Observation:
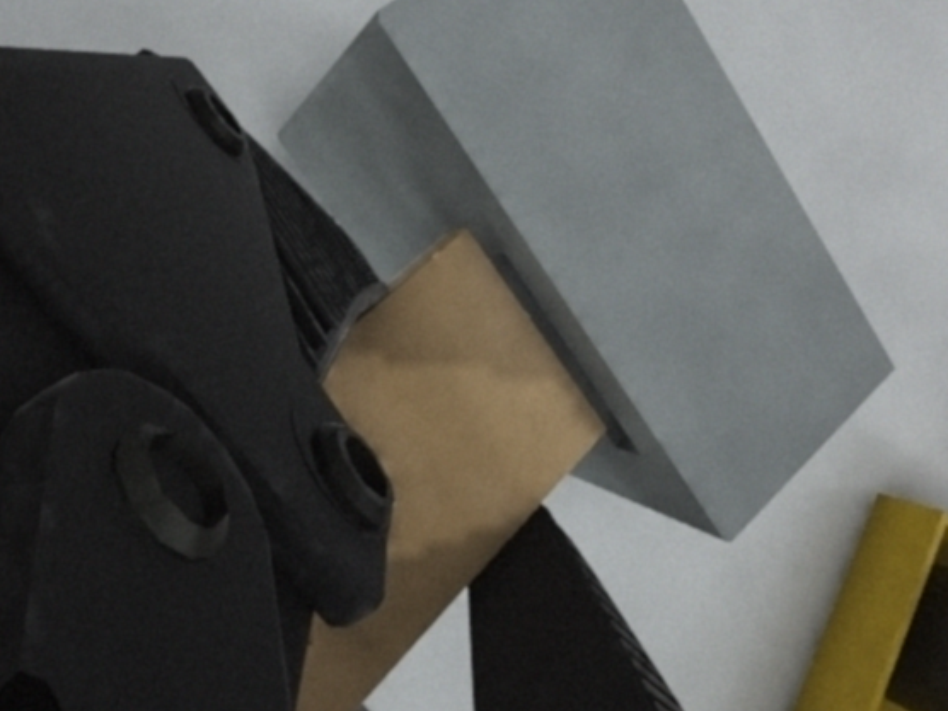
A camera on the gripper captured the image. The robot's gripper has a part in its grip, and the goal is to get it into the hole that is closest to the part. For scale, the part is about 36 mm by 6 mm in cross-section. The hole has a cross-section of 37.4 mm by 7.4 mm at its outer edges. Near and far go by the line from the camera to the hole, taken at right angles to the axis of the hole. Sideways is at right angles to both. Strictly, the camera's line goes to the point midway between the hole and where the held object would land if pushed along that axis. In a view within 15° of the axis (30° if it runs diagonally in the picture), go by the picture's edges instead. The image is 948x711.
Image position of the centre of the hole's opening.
(563, 355)
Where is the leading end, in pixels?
(529, 331)
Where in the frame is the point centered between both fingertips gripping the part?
(423, 419)
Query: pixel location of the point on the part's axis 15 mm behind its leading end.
(456, 402)
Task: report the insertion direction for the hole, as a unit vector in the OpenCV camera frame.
[0.75, -0.59, 0.30]
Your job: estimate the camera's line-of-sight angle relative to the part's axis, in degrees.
64.8°
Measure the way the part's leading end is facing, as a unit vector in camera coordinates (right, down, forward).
[0.68, -0.61, 0.41]
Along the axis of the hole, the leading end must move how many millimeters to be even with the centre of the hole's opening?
4 mm
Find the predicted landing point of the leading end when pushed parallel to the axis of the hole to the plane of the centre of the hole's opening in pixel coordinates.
(547, 315)
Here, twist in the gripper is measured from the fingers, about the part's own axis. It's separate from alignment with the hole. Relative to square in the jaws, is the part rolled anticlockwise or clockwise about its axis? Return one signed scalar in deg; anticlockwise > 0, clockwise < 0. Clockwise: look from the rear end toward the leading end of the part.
+0.1
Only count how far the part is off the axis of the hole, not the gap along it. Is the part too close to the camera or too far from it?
Too close
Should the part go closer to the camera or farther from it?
Farther
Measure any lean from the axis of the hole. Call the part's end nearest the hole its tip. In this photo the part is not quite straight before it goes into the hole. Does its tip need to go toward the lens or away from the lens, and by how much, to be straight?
Toward the lens, 6.4°
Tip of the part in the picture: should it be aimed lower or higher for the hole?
lower
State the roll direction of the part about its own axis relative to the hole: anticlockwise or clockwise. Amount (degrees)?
clockwise, 1.6°
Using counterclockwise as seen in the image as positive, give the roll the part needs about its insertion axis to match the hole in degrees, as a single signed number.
1.6
